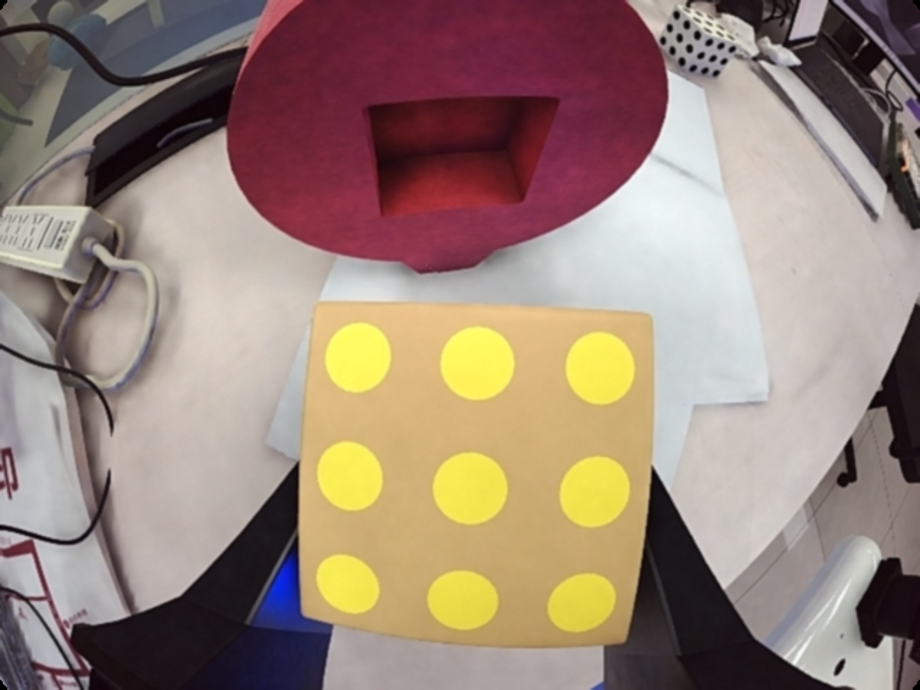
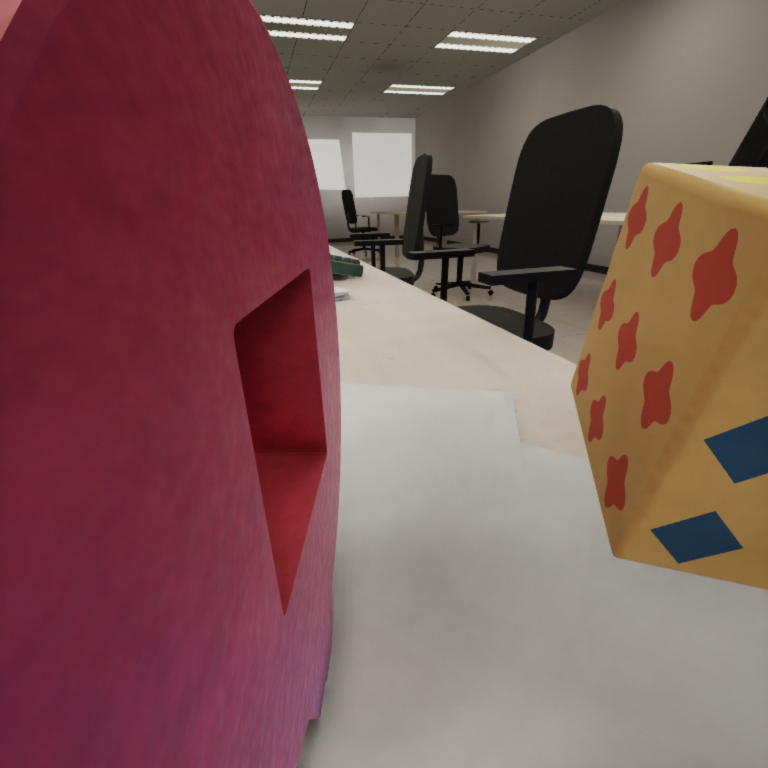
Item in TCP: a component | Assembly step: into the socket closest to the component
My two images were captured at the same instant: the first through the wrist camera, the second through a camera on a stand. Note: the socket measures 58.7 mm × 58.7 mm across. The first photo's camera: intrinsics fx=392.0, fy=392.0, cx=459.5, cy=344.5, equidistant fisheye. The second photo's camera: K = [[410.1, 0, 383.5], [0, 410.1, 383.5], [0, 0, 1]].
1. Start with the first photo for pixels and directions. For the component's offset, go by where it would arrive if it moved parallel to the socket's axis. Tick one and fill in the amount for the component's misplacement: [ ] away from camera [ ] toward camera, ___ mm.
Toward camera, 19 mm

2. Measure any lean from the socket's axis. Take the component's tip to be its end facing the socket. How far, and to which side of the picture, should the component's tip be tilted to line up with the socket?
13° to the left

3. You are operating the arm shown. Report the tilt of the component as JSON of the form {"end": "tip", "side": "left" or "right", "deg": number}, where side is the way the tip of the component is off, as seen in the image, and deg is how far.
{"end": "tip", "side": "right", "deg": 13}

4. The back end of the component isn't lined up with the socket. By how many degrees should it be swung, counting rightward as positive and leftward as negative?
+13°

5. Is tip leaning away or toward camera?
toward

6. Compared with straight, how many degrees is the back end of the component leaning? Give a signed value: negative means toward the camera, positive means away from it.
+2°

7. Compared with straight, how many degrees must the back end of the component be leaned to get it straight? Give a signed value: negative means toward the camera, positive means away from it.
-2°

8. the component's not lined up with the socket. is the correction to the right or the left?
to the right
